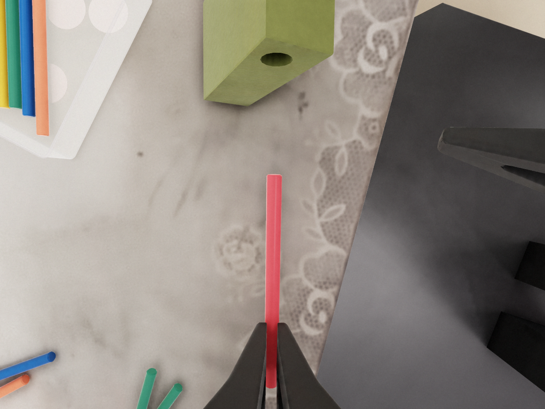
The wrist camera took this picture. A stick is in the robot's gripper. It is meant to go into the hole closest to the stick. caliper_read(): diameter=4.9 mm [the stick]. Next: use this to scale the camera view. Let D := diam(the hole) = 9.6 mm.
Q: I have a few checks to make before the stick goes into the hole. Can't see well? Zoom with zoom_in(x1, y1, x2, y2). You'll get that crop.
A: zoom_in(110, 40, 380, 310)
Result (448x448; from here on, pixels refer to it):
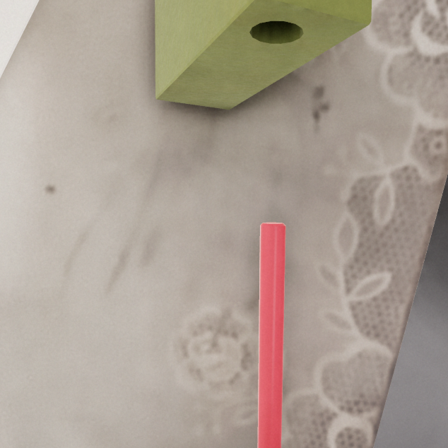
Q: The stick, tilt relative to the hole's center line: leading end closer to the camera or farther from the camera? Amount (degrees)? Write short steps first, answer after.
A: Leading end at (272, 223)
30 mm back along its center line: (270, 373)
If it were straight, that would be at (271, 378)
The difference has a component of 4.3 px farther from the camera
At about 1.42 px/mm, that's 4.3 / 1.42 = 3.0 mm
Its tail end leans asin(3.0 / 30) = 6° that way, so its leading end points closer to the camera
So: 6° closer
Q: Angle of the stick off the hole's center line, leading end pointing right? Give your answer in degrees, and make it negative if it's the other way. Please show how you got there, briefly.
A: Leading end at (272, 223)
30 mm back along its center line: (270, 373)
If it were straight, that would be at (271, 378)
The difference has a component of 0.6 px left
At about 5.07 px/mm, that's 0.6 / 5.07 = 0.1 mm
Its tail end leans asin(0.1 / 30) = 0° that way
So: 0
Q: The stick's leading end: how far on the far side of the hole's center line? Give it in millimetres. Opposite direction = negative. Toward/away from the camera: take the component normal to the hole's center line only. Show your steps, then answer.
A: Leading end at (272, 223), hole at (276, 32)
Gap along the axis ≈ 33.6 mm
Pushed straight in, it lands at (275, 40)
Its miss has a component of 7.7 px farther from the camera
Scale that way ≈ 2.29 px/mm
Offset = 7.7 / 2.29 = 3.4 mm
So: 3.4
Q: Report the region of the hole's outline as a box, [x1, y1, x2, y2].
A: [250, 21, 303, 43]
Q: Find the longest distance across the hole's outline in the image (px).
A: 53
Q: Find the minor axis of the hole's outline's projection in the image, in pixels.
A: 23
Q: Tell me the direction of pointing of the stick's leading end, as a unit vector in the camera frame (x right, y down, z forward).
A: [0.01, -0.99, -0.17]
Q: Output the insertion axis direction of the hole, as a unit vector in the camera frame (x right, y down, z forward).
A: [0.01, -1.00, -0.07]
